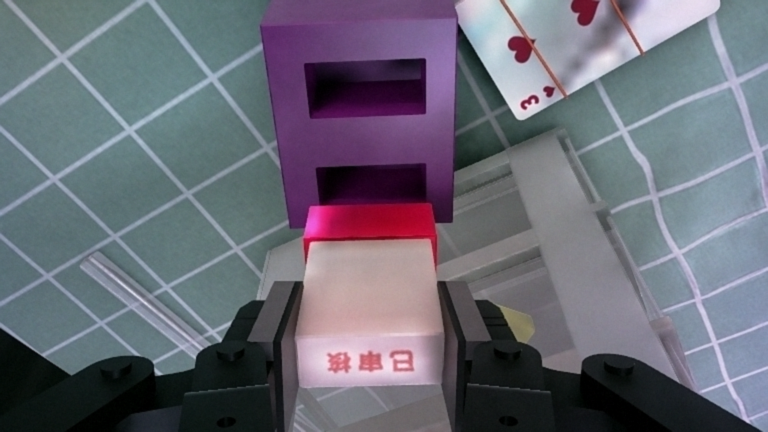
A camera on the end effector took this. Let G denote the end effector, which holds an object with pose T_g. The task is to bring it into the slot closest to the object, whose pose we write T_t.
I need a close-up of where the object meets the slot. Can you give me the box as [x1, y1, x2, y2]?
[190, 12, 610, 432]
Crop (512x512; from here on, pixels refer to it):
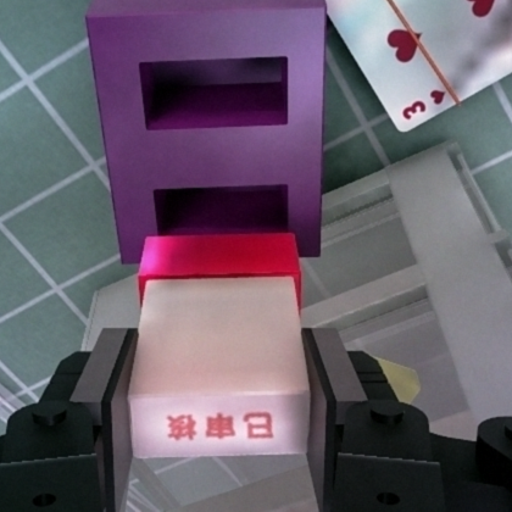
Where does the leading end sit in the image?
[221, 264]
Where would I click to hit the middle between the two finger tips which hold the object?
[219, 384]
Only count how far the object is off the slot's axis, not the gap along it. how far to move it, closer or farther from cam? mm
farther, 7 mm
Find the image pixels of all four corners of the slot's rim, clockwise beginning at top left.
[152, 189], [288, 184], [288, 240], [159, 245]
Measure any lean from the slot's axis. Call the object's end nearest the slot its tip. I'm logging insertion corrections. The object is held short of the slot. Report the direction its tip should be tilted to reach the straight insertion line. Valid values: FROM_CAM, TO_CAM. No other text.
TO_CAM
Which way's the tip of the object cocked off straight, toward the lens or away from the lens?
Away
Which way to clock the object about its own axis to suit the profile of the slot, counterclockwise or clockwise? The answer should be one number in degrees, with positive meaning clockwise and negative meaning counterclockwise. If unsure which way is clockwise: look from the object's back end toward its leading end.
-1
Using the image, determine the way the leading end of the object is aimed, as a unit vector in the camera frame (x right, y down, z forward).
[-0.01, -0.45, 0.89]
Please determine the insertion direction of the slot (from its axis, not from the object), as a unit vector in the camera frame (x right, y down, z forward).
[-0.01, -0.56, 0.83]
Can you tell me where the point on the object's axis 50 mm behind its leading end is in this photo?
[220, 381]
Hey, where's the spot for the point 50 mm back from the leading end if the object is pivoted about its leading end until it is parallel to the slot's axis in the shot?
[219, 405]
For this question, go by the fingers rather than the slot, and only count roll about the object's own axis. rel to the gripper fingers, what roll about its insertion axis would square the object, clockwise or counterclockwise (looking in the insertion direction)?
clockwise
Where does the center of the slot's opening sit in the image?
[222, 215]
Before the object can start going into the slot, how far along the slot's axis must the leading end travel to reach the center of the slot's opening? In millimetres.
36 mm
